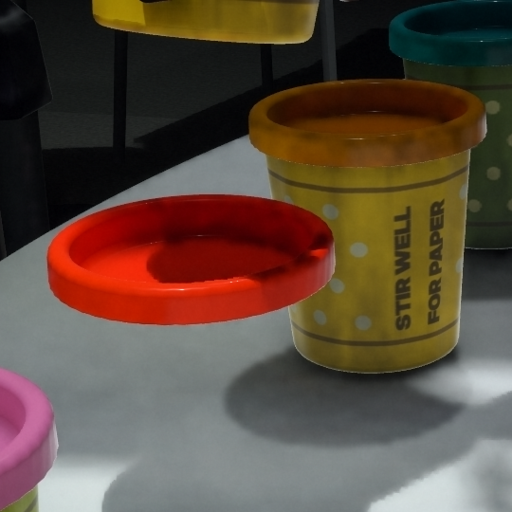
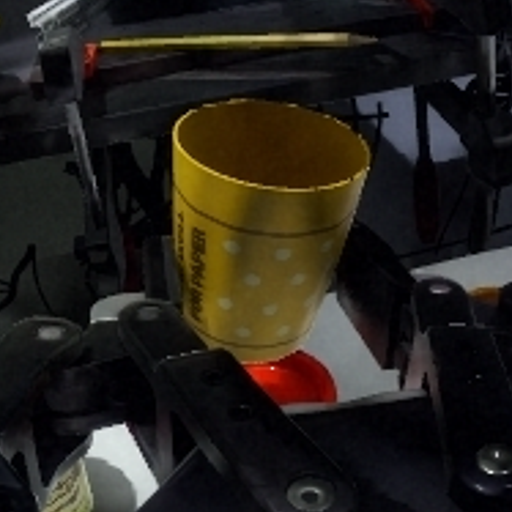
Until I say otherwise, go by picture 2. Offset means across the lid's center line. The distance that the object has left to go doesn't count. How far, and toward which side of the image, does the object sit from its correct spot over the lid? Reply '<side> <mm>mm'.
left 1.0mm

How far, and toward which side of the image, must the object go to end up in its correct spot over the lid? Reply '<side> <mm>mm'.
right 1.0mm

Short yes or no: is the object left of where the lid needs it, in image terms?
Yes

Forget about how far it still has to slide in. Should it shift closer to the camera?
No

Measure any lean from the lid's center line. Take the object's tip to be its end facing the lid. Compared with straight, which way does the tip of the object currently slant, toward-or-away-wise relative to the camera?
Away from the camera

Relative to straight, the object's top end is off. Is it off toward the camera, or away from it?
toward

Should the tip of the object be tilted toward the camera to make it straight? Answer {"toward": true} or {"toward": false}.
{"toward": true}

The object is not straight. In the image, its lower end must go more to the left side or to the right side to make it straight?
right
